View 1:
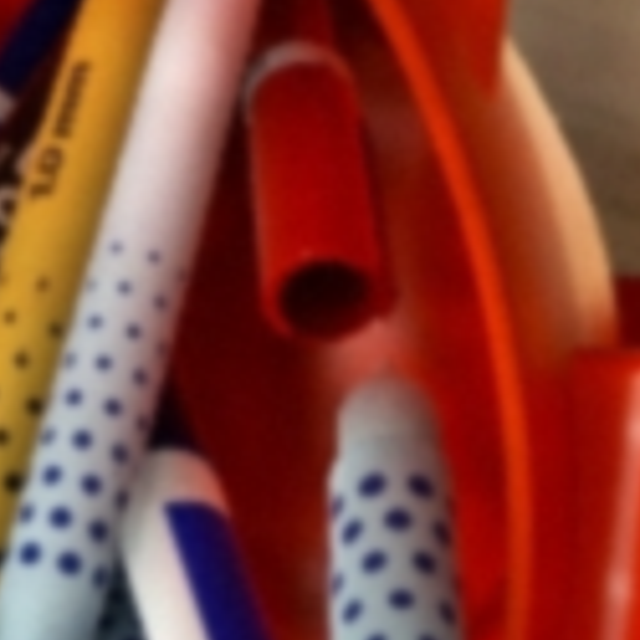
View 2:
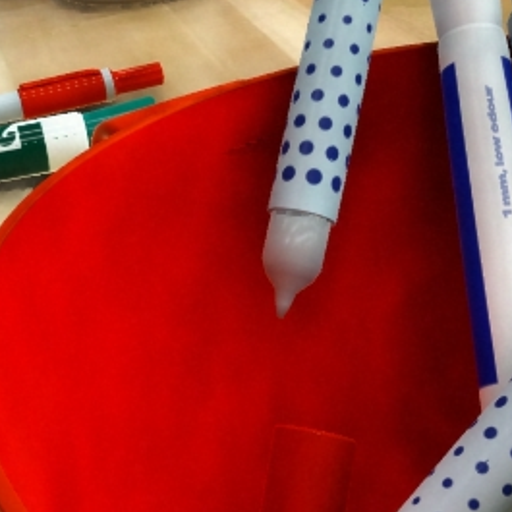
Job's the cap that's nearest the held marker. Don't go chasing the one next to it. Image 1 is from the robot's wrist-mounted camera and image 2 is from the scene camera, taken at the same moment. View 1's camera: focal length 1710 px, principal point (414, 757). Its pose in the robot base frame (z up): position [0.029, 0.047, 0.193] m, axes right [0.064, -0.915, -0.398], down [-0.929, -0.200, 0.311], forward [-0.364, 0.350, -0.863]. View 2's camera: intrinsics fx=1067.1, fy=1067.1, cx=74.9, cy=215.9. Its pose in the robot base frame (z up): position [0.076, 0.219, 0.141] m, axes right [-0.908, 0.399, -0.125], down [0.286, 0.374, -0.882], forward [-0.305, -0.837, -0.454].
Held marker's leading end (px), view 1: (387, 356)
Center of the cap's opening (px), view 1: (326, 300)
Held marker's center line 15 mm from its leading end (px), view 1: (391, 480)
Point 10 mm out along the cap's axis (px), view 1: (335, 372)
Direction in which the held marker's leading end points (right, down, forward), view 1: [-0.03, -0.81, 0.59]
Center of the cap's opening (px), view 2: (314, 433)
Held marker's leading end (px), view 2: (279, 318)
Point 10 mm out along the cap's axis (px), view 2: (326, 362)
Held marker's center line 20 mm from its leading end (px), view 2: (308, 185)
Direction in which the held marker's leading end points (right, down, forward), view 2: [-0.24, 0.96, -0.16]
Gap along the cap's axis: 15.1 mm
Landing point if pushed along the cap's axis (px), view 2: (261, 422)
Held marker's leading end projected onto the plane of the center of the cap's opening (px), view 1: (370, 245)
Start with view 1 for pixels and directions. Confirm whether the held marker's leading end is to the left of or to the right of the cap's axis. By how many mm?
4.8 mm right
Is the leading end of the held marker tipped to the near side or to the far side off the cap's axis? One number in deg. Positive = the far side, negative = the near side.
1
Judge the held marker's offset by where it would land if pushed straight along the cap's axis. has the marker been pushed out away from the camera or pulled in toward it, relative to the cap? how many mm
pulled in toward the camera, 5.6 mm
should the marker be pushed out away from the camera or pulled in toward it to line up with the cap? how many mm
pushed out away from the camera, 5.6 mm
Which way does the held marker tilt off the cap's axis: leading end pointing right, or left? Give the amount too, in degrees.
4° right
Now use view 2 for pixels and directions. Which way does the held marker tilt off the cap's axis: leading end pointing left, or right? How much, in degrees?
2° left
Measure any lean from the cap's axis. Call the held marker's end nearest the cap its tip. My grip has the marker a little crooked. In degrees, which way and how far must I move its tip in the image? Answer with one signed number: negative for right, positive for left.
-2°
